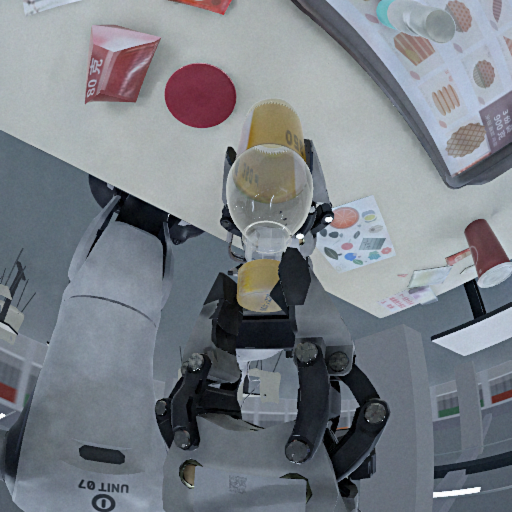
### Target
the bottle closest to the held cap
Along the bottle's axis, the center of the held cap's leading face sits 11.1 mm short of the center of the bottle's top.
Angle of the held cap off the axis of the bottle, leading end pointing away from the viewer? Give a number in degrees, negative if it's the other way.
-1
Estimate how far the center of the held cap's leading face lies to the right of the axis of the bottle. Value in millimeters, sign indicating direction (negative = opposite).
0.1
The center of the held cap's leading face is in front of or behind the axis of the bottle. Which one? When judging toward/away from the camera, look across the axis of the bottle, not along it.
in front
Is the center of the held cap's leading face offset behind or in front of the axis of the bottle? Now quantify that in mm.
4.3 mm in front
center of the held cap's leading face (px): (265, 273)
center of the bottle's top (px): (265, 260)
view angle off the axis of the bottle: 56 degrees
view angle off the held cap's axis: 60 degrees
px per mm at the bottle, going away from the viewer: 1.0
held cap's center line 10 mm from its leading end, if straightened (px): (264, 290)
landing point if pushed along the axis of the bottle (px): (266, 256)
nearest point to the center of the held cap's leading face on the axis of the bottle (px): (265, 277)
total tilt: 2 degrees
